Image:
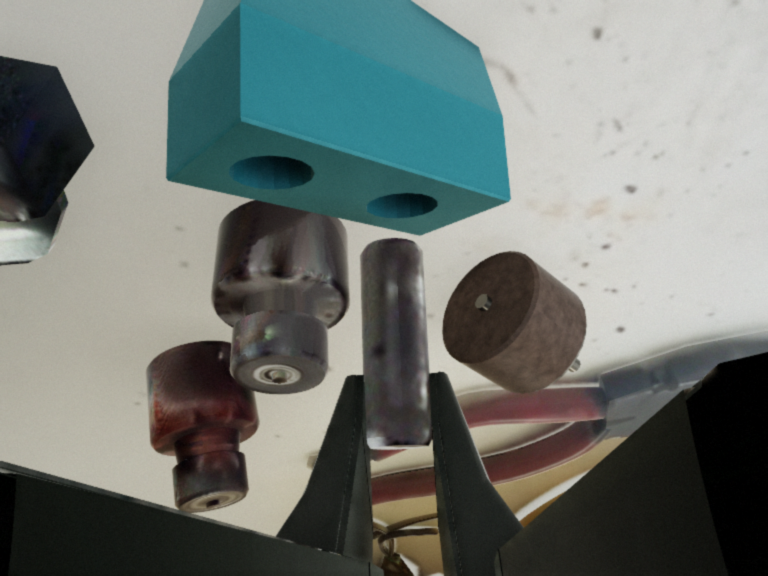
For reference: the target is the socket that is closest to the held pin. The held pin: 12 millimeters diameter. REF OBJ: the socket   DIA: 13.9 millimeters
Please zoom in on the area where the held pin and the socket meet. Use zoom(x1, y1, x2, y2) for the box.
zoom(210, 150, 550, 490)
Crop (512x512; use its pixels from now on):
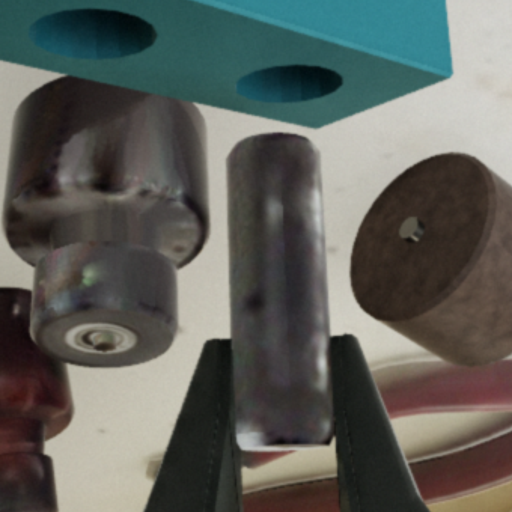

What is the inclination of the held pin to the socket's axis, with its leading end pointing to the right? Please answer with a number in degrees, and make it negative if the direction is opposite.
0.7

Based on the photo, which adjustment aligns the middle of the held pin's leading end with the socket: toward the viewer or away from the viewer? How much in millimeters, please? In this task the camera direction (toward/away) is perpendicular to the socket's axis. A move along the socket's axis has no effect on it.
0.5 mm toward

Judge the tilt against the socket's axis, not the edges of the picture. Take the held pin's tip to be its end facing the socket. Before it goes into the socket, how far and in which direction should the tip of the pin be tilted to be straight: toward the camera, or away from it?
4.9° toward the camera

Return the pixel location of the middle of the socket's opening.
(289, 84)

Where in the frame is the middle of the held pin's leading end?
(273, 147)

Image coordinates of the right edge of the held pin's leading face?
(320, 145)

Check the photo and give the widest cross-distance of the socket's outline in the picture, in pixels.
108

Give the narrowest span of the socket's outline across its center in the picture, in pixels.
37

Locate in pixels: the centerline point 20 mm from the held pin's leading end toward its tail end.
(279, 300)

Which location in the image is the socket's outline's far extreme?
(289, 102)

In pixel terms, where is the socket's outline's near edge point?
(288, 65)

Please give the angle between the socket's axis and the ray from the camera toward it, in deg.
70.0

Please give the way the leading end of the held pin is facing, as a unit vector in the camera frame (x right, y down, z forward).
[-0.04, -0.95, 0.31]

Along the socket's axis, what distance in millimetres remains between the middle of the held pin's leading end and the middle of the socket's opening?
8.2 mm

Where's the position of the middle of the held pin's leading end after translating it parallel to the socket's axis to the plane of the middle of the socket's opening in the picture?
(269, 87)

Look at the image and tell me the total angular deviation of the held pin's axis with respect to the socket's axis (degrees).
5.0
